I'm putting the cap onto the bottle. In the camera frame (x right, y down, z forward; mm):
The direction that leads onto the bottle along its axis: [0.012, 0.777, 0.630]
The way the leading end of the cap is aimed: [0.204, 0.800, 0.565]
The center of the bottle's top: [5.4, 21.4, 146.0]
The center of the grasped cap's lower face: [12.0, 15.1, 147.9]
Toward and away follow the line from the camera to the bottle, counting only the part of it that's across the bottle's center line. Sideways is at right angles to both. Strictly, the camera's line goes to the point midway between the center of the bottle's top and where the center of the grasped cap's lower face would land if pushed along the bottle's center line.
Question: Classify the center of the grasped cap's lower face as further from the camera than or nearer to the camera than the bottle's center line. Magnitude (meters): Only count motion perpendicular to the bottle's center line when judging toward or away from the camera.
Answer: 0.0059 m further
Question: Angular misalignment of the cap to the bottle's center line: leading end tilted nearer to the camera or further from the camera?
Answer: Nearer
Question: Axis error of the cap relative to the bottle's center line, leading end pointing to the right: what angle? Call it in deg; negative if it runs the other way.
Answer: 11.3
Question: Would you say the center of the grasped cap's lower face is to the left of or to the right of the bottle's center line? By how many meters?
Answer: 0.0062 m right
